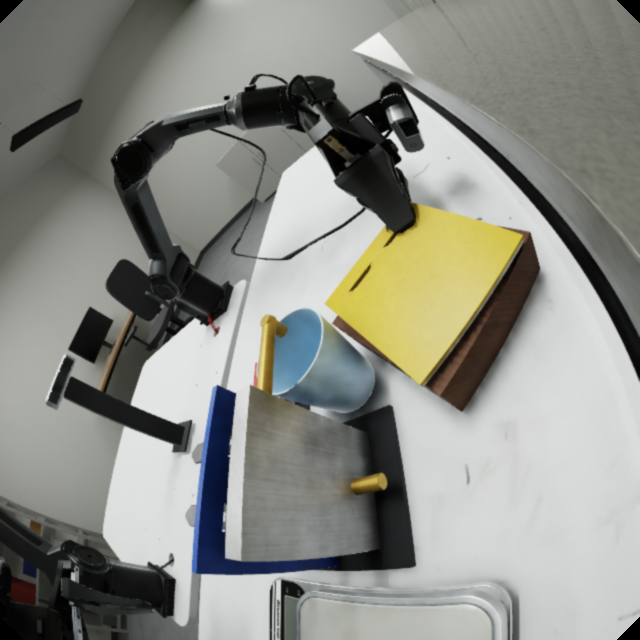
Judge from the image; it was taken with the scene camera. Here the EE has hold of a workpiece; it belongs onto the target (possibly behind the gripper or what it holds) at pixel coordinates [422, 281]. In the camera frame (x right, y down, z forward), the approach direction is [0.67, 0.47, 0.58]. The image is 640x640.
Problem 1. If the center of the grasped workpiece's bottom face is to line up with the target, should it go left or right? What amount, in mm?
Right, 0.9 mm

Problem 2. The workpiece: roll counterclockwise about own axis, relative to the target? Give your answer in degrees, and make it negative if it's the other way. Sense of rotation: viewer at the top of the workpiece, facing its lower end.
-5.9

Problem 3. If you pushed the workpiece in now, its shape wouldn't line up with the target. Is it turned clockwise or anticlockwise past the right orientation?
It's turned clockwise past it.

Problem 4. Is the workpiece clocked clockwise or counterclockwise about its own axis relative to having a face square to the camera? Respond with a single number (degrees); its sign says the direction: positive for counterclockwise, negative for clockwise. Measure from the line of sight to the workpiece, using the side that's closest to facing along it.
+19.7

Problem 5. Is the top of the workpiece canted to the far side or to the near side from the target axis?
Near side
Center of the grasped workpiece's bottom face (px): x=416, y=276
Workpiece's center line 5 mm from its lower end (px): x=413, y=272
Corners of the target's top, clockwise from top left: x=406, y=213, x=531, y=231, x=440, y=396, x=330, y=323
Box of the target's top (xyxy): [330, 213, 531, 396]
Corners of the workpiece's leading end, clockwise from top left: x=407, y=204, x=524, y=240, x=423, y=387, x=328, y=306
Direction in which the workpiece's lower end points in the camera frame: [0.64, 0.43, 0.64]
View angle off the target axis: 45.4°
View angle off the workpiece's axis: 42.4°
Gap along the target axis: 8.9 mm
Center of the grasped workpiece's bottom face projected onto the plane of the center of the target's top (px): x=421, y=283
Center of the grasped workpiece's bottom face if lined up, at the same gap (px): x=417, y=275
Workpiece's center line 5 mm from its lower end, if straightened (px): x=413, y=272
